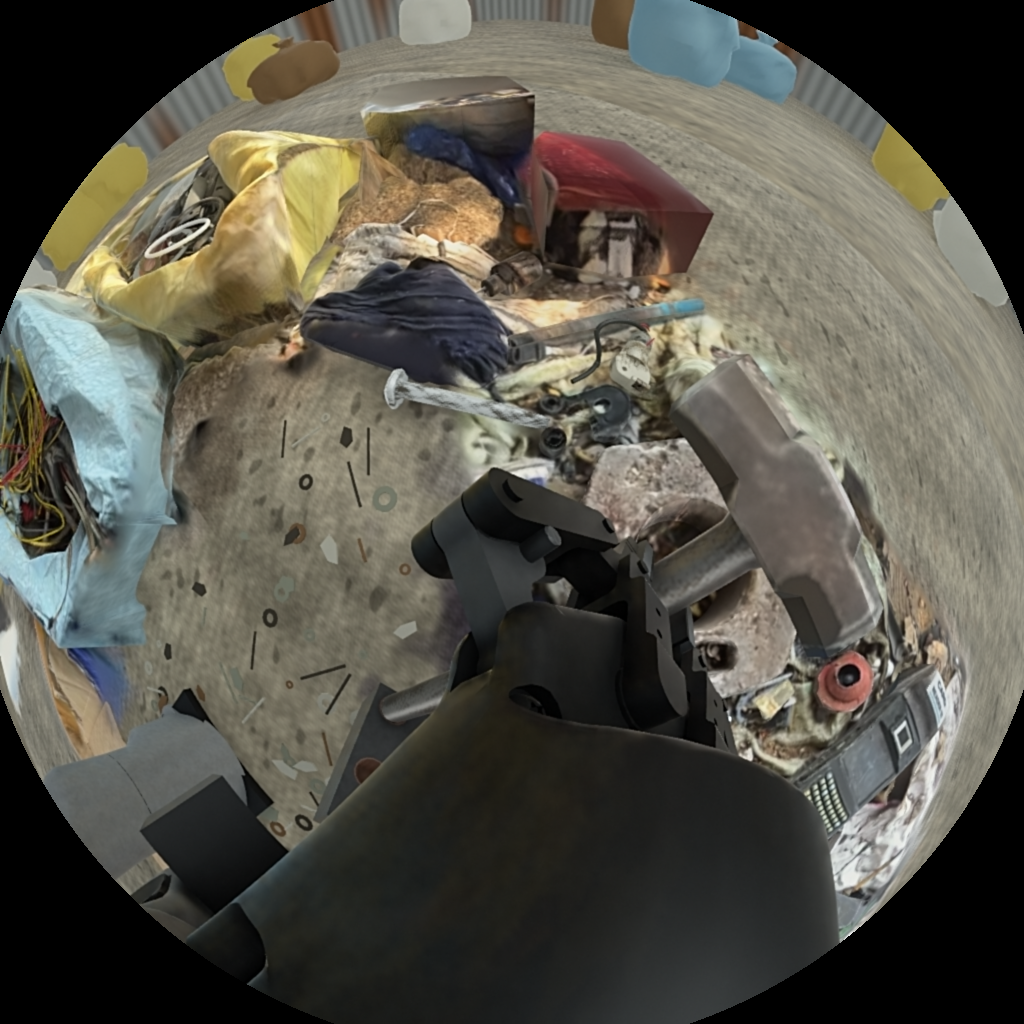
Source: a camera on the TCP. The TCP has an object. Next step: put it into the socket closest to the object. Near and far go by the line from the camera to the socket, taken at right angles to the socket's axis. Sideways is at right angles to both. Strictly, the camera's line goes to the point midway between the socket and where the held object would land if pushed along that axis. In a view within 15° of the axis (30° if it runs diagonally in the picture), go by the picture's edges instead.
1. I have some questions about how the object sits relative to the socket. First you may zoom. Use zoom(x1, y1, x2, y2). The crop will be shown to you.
zoom(350, 640, 470, 760)
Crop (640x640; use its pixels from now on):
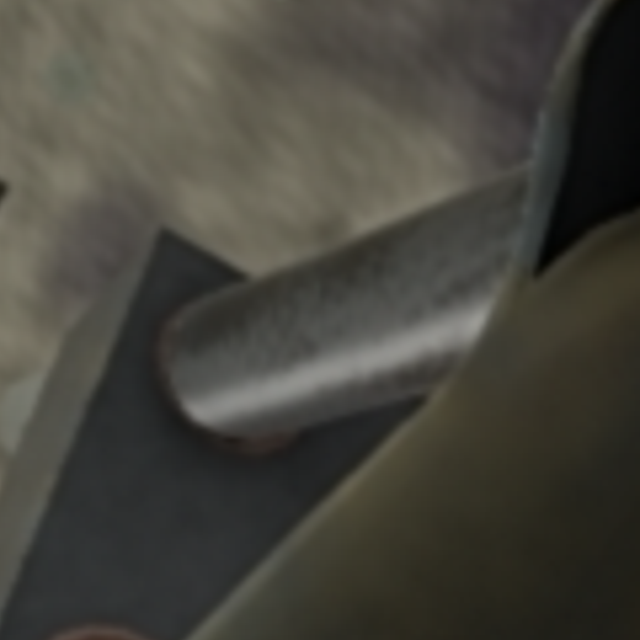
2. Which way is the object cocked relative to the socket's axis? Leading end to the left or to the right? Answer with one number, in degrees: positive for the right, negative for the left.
-11
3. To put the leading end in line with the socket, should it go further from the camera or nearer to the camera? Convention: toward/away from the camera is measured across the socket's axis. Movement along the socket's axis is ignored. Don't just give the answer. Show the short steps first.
Leading end at (229, 369), socket at (236, 374)
Gap along the axis ≈ 4.9 mm
Pushed straight in, it lands at (216, 381)
Its miss has a component of 19.8 px nearer to the camera
Scale that way ≈ 5.53 px/mm
Offset = 19.8 / 5.53 = 3.6 mm
Answer: Further
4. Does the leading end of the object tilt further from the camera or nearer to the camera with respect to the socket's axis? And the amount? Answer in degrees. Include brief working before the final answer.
Leading end at (229, 369)
50 mm back along its center line: (419, 303)
If it were straight, that would be at (386, 224)
The difference has a component of 26.9 px nearer to the camera
At about 6.06 px/mm, that's 26.9 / 6.06 = 4.4 mm
Its tail end leans asin(4.4 / 50) = 5° that way, so its leading end points further from the camera
Answer: Further, 5°
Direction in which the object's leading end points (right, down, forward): [-0.69, 0.54, 0.48]
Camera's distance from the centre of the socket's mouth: 30.4 cm
